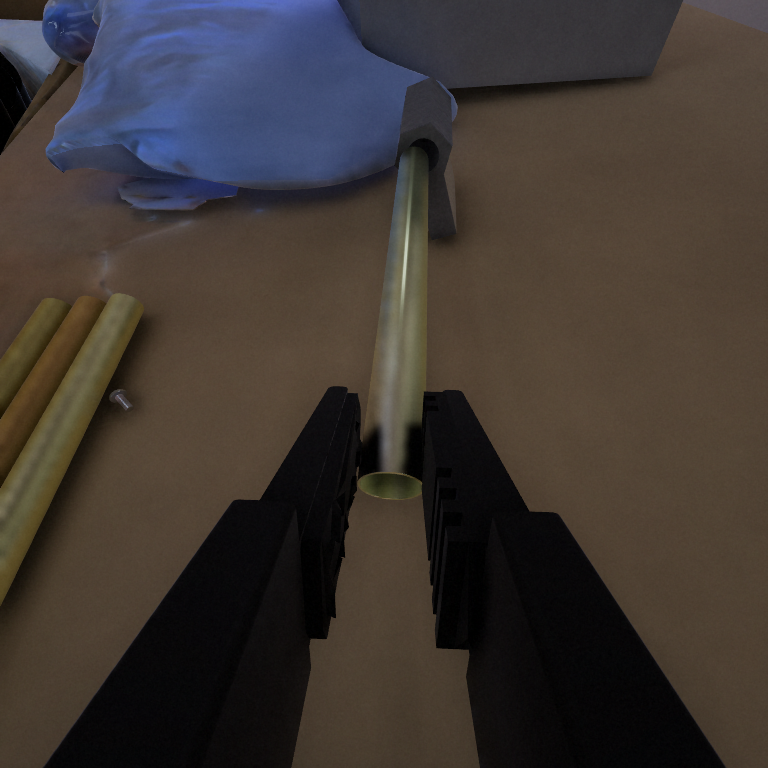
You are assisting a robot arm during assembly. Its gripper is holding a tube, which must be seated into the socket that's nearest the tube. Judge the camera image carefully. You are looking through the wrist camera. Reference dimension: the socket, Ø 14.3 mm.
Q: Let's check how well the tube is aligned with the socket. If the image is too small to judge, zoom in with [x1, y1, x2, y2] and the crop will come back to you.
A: [340, 140, 480, 280]
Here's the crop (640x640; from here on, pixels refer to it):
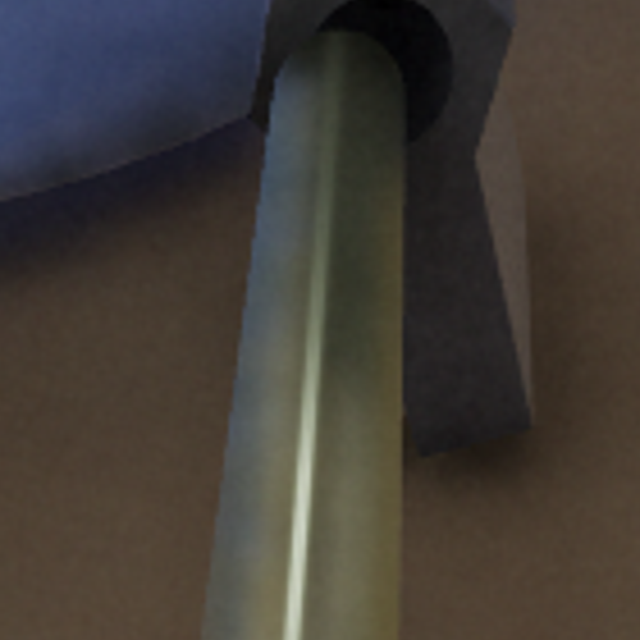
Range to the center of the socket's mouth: 19.1 cm
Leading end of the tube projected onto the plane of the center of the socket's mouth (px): (339, 92)
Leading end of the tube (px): (338, 104)
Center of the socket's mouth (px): (378, 75)
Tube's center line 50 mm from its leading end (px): (319, 364)

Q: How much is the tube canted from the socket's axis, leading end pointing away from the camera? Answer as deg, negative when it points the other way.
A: 4

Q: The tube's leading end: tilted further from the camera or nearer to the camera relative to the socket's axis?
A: Further
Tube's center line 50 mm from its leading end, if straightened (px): (311, 409)
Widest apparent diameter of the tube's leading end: 146 px
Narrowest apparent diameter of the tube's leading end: 132 px
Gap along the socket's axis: 2.3 mm
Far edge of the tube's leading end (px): (333, 174)
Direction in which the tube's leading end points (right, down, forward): [0.08, -0.78, 0.62]

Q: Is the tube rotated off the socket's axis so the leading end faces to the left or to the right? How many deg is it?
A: Left, 1 degree

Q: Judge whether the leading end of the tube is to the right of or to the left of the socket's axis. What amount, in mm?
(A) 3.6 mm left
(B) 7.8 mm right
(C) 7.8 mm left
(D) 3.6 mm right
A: A

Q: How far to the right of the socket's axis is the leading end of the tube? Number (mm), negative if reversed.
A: -3.6
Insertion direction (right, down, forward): [0.09, -0.82, 0.56]
